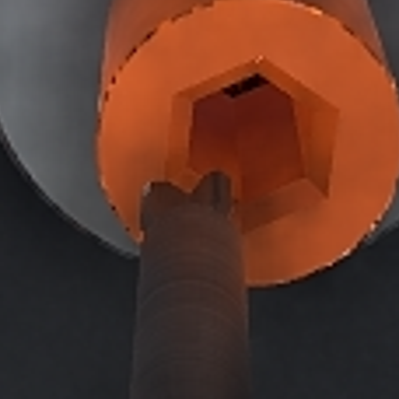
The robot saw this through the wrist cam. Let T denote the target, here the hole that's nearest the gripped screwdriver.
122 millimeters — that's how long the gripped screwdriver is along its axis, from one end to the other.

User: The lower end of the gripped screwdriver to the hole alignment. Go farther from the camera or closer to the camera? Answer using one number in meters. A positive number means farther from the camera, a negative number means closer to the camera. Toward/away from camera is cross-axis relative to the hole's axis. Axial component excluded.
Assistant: -0.0054

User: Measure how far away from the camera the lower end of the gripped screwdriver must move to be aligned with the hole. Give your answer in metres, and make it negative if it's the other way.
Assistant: -0.0054

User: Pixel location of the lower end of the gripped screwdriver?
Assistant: x=192, y=208

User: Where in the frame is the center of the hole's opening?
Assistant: x=250, y=147

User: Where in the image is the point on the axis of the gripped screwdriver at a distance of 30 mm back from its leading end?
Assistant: x=191, y=357

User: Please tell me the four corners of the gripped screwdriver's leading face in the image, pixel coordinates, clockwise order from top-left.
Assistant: x=144, y=177, x=226, y=163, x=240, y=238, x=160, y=252

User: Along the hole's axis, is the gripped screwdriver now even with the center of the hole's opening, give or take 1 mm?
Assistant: Yes

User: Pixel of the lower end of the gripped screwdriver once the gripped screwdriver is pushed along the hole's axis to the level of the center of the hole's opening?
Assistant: x=192, y=207

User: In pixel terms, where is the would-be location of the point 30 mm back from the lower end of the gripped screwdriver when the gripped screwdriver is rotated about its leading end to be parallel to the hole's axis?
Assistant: x=197, y=357
